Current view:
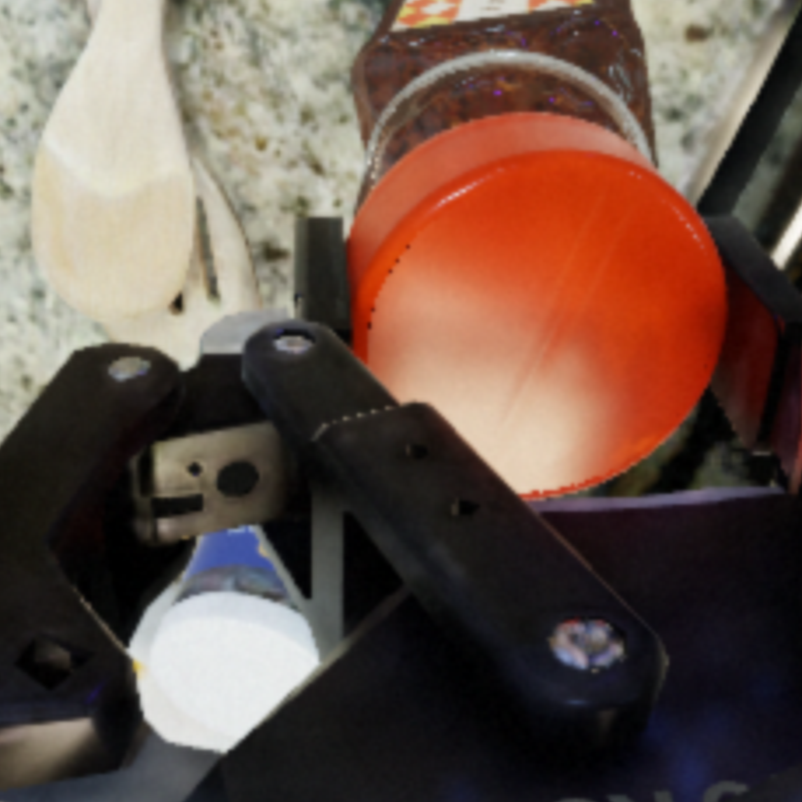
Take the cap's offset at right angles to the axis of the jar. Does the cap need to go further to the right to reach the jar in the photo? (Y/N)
N
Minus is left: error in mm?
3.2 mm
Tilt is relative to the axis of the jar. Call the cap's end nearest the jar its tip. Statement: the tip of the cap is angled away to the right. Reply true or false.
false
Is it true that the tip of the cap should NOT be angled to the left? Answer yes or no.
yes
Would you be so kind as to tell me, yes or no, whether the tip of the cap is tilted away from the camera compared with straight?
Yes
